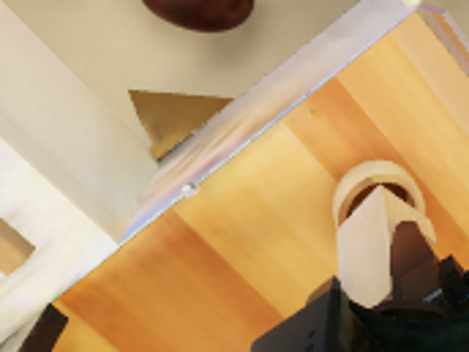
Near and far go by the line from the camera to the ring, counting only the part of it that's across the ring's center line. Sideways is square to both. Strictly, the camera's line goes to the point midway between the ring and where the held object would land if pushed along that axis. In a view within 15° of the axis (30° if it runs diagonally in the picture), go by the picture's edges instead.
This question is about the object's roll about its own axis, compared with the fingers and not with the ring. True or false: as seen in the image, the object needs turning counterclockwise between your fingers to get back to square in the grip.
False

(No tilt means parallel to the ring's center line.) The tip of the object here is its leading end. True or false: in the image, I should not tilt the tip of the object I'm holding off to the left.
False

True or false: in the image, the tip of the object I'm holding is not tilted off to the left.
True

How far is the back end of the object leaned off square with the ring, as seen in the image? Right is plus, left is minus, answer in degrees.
-8°
